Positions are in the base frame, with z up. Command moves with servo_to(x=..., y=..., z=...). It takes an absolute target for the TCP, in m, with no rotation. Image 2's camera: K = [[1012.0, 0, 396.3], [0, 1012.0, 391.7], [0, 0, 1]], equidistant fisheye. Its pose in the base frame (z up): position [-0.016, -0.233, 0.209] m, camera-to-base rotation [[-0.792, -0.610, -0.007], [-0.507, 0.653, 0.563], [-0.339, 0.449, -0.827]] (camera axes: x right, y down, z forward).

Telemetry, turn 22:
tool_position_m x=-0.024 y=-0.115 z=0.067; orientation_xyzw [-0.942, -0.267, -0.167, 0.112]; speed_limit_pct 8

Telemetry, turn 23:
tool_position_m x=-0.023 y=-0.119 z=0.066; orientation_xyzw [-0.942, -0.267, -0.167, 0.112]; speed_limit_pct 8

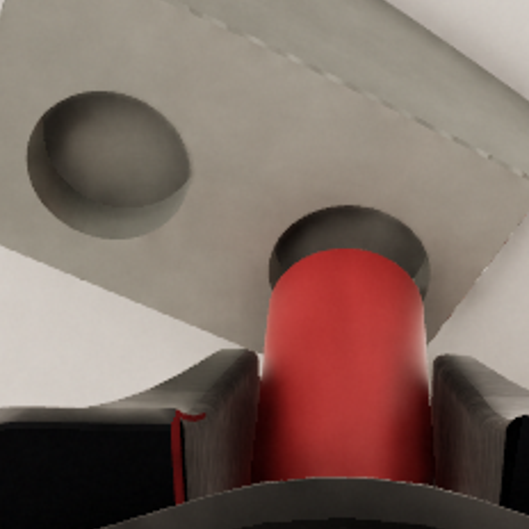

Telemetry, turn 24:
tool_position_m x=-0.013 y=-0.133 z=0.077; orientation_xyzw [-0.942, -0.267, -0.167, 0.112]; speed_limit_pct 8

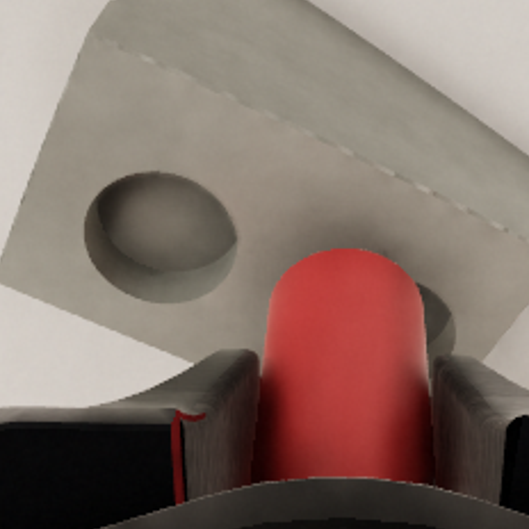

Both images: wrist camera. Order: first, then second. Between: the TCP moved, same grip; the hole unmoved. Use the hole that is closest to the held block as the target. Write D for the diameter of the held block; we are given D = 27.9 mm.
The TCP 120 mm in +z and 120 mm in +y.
servo_to(x=-0.013, y=-0.013, z=0.197)

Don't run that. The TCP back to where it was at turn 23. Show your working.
Now at x=-0.013 y=-0.133 z=0.077
Move by x=-0.010 y=0.014 z=-0.011
x: -0.013 - 0.010 = -0.023
y: -0.133 + 0.014 = -0.119
z: 0.077 - 0.011 = 0.066
Final answer: servo_to(x=-0.023, y=-0.119, z=0.066)
